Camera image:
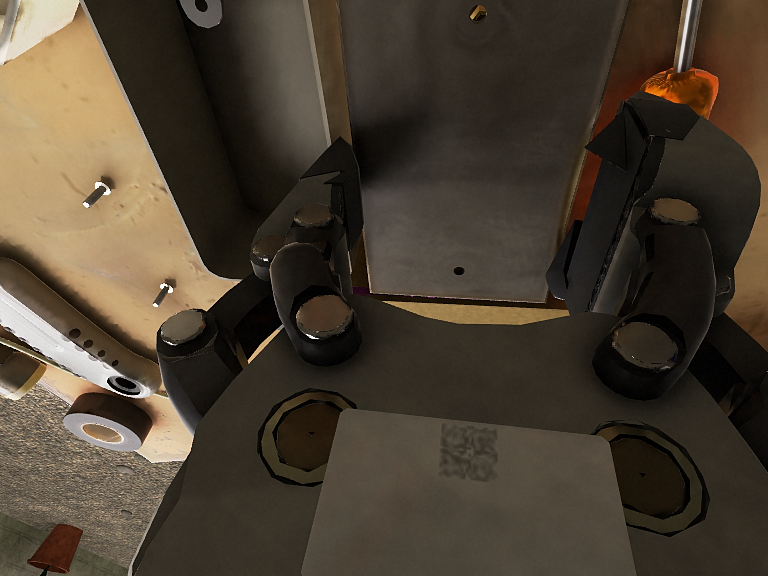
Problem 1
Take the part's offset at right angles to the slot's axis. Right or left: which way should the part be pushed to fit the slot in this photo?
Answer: It should be pushed to the left.
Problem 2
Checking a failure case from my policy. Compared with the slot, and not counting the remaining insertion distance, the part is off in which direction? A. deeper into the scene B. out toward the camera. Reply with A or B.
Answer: B
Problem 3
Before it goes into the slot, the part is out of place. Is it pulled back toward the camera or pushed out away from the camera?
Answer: Pulled back
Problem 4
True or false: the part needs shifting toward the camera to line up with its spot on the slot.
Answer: False
